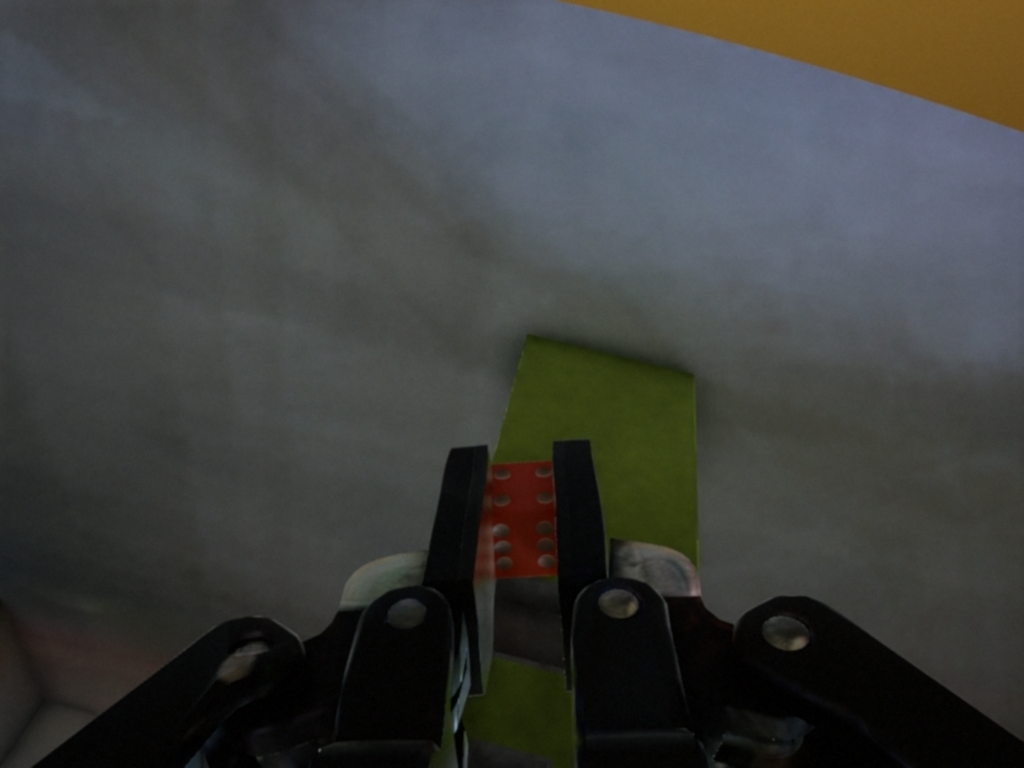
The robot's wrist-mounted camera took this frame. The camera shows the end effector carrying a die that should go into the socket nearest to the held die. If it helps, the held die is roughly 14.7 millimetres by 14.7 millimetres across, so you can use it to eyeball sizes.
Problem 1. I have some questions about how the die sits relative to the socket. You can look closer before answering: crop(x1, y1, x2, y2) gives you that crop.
crop(400, 430, 710, 740)
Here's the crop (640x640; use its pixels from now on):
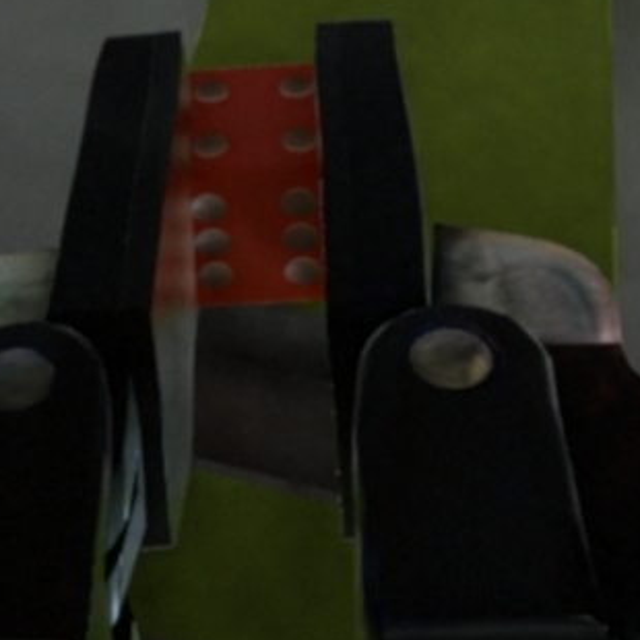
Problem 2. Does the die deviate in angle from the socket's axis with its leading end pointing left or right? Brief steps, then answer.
Leading end at (261, 247)
10 mm back along its center line: (253, 158)
If it were straight, that would be at (282, 173)
The difference has a component of 32.2 px left
At about 11.84 px/mm, that's 32.2 / 11.84 = 2.7 mm
Its rear end leans asin(2.7 / 10) = 16° that way, so its leading end points right
=> right
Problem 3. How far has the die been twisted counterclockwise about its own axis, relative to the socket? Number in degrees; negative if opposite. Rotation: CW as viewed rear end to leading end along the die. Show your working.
Across its leading end, its midline runs from (178, 252) to (344, 242)
Matched to the socket, that would run from (179, 242) to (344, 252)
So it's rolled about 9° counterclockwise
=> +9
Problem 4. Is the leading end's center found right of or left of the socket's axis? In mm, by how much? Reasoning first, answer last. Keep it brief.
Leading end at (261, 247), socket at (277, 391)
Gap along the axis ≈ 15.2 mm
Pushed straight in, it lands at (232, 348)
Its miss has a component of 55.4 px left
Scale that way ≈ 10.77 px/mm
Offset = 55.4 / 10.77 = 5.1 mm
=> 5.1 mm left
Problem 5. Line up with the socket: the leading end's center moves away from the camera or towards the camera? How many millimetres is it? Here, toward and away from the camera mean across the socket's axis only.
2.9 mm towards
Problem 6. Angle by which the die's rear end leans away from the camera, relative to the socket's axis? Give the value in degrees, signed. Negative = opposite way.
+6
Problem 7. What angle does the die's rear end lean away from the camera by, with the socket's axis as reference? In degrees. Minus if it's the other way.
+6
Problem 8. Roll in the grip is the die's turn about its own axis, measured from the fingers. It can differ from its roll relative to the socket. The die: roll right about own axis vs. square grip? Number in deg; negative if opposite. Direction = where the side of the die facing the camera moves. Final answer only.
+1
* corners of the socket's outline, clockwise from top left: (203, 293), (377, 337), (358, 498), (167, 449)
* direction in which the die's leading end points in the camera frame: [0.07, 0.86, 0.50]
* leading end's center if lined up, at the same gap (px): (309, 291)
